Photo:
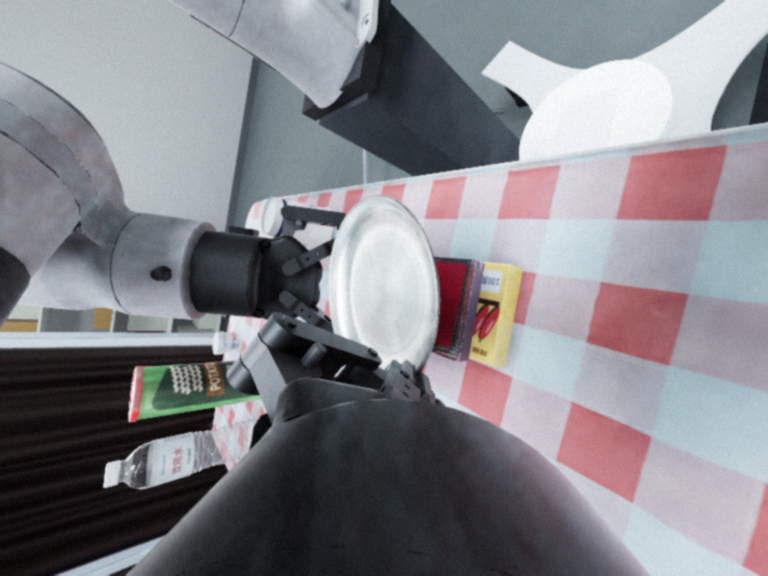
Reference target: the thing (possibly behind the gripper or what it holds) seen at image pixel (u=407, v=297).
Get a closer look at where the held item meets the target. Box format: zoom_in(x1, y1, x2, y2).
zoom_in(290, 190, 590, 490)
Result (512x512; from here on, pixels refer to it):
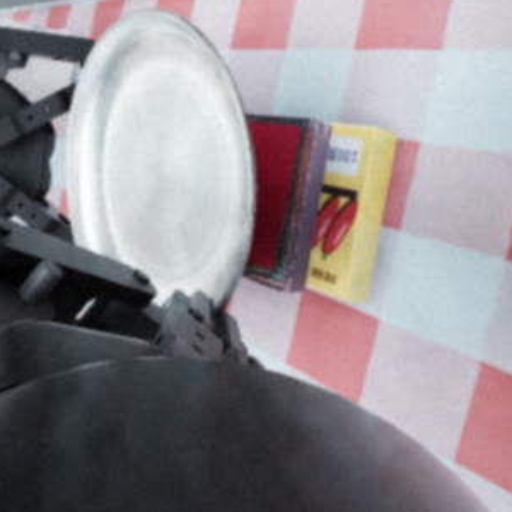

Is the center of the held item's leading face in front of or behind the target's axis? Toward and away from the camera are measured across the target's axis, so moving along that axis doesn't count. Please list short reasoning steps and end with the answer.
Leading end at (162, 177), target at (201, 183)
Gap along the axis ≈ 46.3 mm
Pushed straight on, it lands at (229, 185)
Its miss has a component of 28.1 px toward the viewer
Scale that way ≈ 1.46 px/mm
Offset = 28.1 / 1.46 = 19.2 mm
Answer: In front

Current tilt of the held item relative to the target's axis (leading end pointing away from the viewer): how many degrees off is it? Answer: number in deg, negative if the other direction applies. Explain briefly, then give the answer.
Leading end at (162, 177)
10 mm back along its center line: (143, 178)
If it were straight, that would be at (145, 175)
The difference has a component of 1.9 px away from the viewer
At about 1.52 px/mm, that's 1.9 / 1.52 = 1.2 mm
Its rear end leans asin(1.2 / 10) = 7° that way, so its leading end points toward the viewer
Answer: -7

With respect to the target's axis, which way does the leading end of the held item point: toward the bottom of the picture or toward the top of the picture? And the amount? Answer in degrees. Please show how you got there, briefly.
Leading end at (162, 177)
10 mm back along its center line: (143, 178)
If it were straight, that would be at (145, 175)
The difference has a component of 3.3 px toward the bottom of the picture
At about 2.33 px/mm, that's 3.3 / 2.33 = 1.4 mm
Its rear end leans asin(1.4 / 10) = 8° that way, so its leading end points toward the top of the picture
Answer: Up, 8°
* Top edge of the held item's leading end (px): (163, 57)
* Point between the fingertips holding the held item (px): (197, 331)
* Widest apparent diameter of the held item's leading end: 238 px
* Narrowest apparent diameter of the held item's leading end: 141 px
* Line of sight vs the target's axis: 43°
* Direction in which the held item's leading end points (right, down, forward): [0.82, -0.03, 0.57]
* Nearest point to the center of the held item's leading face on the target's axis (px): (134, 175)
